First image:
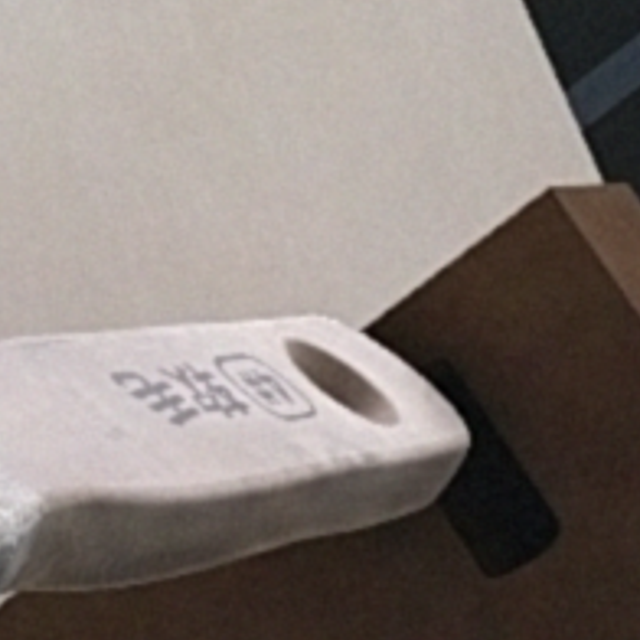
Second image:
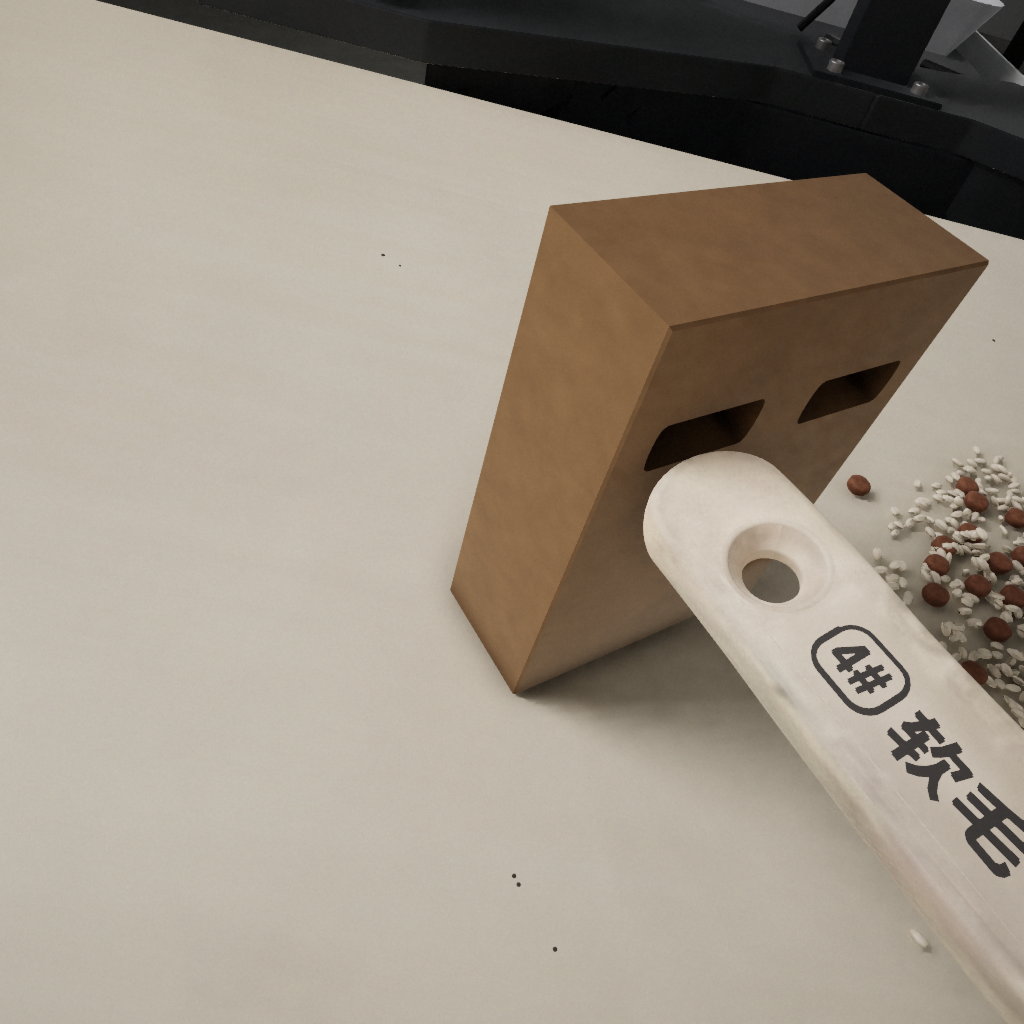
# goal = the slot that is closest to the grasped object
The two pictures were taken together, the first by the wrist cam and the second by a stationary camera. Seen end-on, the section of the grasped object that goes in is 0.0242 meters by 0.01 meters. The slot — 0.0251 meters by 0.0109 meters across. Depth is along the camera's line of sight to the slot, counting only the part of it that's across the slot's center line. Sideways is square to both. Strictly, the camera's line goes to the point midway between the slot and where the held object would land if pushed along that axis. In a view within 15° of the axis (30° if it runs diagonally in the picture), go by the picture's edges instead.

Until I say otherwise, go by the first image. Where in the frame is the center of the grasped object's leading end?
(395, 405)
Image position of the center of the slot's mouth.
(467, 468)
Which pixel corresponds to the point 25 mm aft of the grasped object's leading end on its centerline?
(310, 422)
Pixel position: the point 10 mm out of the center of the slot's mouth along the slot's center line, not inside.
(437, 478)
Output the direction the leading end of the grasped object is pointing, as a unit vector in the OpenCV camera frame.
[0.40, -0.03, 0.92]
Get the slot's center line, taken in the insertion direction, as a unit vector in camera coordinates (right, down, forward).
[0.40, -0.05, 0.92]
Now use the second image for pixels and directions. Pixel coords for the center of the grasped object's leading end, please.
(678, 473)
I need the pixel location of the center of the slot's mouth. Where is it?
(705, 435)
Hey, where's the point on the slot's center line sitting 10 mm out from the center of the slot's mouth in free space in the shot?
(742, 475)
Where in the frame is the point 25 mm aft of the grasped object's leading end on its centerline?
(778, 588)
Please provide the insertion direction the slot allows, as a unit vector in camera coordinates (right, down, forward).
[-0.50, -0.71, 0.49]
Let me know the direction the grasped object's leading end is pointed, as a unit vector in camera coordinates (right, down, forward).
[-0.49, -0.71, 0.51]
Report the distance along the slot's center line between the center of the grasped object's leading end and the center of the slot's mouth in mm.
5.2 mm
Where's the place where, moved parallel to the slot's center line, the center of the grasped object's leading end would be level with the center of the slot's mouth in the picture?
(660, 452)
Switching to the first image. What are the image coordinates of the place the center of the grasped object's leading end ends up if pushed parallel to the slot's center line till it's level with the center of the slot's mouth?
(411, 401)
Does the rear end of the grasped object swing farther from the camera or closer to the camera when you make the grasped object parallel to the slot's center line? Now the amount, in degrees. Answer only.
0°
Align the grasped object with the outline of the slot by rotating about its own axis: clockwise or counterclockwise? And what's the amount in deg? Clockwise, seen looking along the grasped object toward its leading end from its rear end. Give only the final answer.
17° clockwise
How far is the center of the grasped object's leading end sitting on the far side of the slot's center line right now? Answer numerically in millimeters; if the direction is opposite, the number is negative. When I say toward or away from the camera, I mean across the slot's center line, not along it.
+4.2
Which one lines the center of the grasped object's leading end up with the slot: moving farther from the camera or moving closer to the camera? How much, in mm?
4.2 mm closer
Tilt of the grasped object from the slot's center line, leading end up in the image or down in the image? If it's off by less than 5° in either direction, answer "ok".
ok
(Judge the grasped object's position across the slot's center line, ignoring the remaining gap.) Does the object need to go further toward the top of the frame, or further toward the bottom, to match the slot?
Further toward the bottom
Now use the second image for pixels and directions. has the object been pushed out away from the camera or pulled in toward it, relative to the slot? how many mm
pulled in toward the camera, 6.4 mm
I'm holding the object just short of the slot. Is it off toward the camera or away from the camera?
It's off toward the camera.
